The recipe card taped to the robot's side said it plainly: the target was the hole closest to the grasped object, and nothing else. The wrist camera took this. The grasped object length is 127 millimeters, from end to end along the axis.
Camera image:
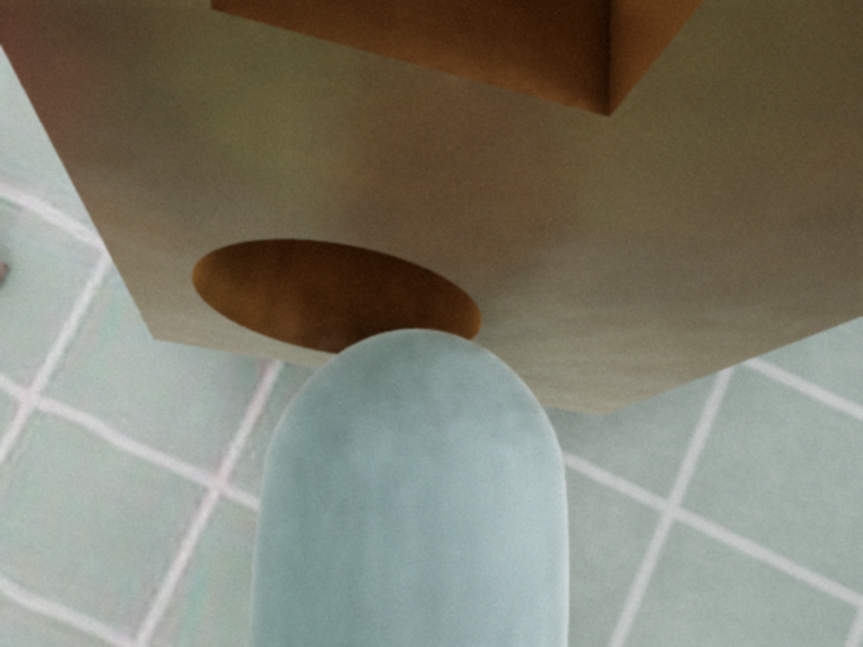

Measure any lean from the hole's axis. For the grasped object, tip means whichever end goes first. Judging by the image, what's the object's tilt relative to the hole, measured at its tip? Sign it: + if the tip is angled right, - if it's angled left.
-4.8°

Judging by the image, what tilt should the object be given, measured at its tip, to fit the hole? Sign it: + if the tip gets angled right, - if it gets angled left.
4.8°

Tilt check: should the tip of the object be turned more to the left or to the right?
right

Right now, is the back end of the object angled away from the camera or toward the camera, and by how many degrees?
Away from the camera, 3.8 degrees

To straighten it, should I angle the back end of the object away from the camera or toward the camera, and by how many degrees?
Toward the camera, 3.8 degrees

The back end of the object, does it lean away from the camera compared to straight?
Yes

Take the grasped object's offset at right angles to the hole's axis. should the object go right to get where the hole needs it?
no
